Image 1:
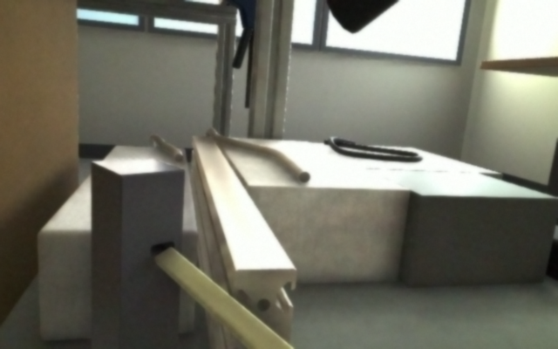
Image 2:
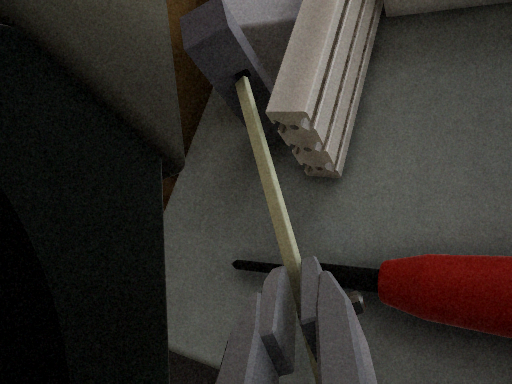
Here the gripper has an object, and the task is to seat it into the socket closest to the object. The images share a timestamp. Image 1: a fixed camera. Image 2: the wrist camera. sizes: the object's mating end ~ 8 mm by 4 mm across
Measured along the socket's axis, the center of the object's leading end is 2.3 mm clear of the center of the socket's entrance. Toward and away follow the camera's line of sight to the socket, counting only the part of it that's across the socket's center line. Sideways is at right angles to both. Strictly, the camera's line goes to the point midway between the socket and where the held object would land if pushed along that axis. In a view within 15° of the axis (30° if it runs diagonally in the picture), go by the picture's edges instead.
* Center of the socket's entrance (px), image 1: (162, 250)
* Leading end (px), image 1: (163, 254)
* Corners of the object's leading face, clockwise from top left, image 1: (152, 256), (171, 245), (173, 253), (156, 264)
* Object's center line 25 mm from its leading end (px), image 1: (198, 285)
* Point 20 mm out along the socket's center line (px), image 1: (190, 268)
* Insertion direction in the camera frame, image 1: [-0.69, -0.20, 0.70]
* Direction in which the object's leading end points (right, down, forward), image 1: [-0.67, -0.30, 0.68]
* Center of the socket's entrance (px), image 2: (241, 76)
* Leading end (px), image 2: (241, 80)
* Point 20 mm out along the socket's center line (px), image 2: (247, 101)
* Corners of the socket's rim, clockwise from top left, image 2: (230, 76), (247, 68), (251, 75), (235, 83)
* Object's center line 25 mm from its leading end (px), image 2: (251, 115)
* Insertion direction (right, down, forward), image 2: [-0.19, -0.82, 0.53]
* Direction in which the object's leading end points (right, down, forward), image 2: [-0.23, -0.87, 0.44]
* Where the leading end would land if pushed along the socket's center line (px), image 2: (240, 77)
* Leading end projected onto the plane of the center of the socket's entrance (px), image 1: (160, 252)

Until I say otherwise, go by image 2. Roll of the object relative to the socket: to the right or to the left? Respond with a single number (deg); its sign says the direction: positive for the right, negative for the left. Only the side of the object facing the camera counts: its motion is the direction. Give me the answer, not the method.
-24

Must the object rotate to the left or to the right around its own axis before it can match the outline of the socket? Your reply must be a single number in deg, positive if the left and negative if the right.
-24

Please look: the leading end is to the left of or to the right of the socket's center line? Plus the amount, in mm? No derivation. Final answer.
Left, 0.6 mm

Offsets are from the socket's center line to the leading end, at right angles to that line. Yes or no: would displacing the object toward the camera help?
Yes

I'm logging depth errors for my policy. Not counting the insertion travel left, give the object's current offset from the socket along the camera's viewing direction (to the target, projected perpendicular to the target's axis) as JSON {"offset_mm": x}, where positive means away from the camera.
{"offset_mm": 0.9}

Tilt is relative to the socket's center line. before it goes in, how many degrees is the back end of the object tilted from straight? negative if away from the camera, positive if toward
-6°

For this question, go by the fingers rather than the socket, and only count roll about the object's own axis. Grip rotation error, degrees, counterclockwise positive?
+27°

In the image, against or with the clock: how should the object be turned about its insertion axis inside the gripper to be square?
with the clock
